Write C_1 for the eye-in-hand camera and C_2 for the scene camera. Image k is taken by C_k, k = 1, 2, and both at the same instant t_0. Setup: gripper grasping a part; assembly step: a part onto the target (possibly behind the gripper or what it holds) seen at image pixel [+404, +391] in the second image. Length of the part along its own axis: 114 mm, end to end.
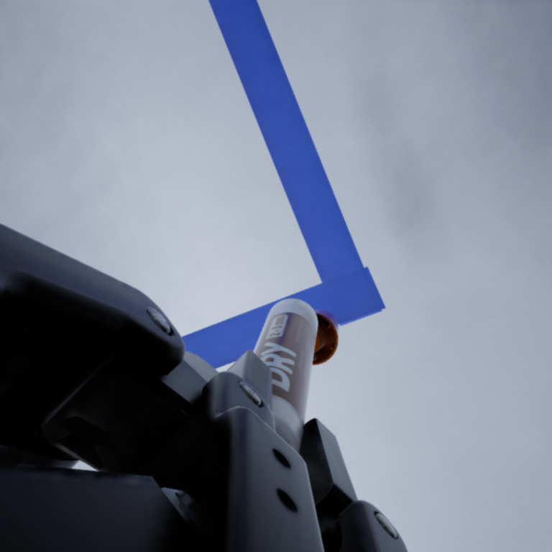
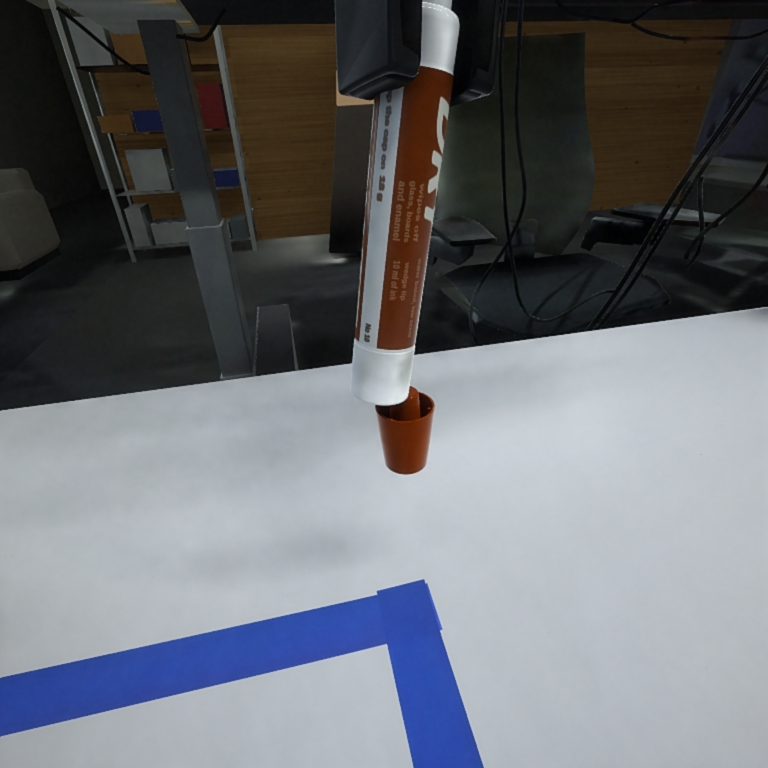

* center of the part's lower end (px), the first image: (292, 322)
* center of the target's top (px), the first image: (309, 341)
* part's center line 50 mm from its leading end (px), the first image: (277, 376)
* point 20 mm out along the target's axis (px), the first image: (299, 354)
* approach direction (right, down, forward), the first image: [0.21, -0.09, 0.97]
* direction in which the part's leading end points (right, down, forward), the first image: [0.10, -0.22, 0.97]
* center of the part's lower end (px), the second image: (379, 391)
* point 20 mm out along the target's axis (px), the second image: (403, 332)
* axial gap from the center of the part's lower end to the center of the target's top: 0.3 cm
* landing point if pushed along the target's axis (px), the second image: (379, 399)
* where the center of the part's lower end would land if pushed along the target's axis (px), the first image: (293, 321)
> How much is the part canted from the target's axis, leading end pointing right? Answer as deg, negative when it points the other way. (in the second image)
-8.3
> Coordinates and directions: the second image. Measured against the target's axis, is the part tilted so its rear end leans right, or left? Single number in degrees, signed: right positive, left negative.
8.3
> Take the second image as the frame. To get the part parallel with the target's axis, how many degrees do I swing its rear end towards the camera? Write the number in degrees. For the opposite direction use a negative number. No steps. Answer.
4.5
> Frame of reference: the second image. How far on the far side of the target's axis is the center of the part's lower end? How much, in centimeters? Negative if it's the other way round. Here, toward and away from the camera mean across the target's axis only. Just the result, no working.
-0.4
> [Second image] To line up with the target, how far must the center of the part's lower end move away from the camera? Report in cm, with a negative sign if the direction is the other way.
0.4
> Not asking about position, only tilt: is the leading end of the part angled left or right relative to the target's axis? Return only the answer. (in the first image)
left
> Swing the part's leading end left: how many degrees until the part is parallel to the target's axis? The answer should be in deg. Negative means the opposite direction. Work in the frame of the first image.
-5.9
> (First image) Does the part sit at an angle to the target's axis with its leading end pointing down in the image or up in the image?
up
